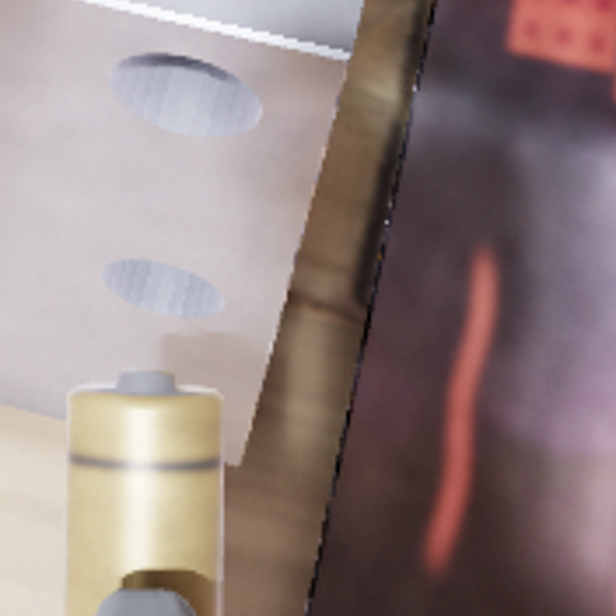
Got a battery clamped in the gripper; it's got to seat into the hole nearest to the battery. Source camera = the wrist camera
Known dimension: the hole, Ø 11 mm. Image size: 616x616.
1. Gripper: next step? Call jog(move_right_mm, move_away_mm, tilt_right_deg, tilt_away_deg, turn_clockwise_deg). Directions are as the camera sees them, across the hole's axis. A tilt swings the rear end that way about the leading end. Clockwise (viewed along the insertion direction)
jog(-2.3, -1.0, -14, -25, 0)
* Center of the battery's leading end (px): [146, 371]
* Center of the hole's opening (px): [184, 96]
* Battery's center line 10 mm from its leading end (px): [143, 527]
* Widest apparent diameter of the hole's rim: 157 px
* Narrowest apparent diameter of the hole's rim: 76 px
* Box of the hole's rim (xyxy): [108, 53, 262, 137]
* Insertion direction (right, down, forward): [0.26, -0.84, 0.47]
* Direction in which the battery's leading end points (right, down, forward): [0.03, -1.00, 0.07]
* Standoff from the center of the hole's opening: 20 mm
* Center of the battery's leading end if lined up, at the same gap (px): [113, 356]
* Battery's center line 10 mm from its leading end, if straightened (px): [108, 517]
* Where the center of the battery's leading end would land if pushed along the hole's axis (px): [215, 112]
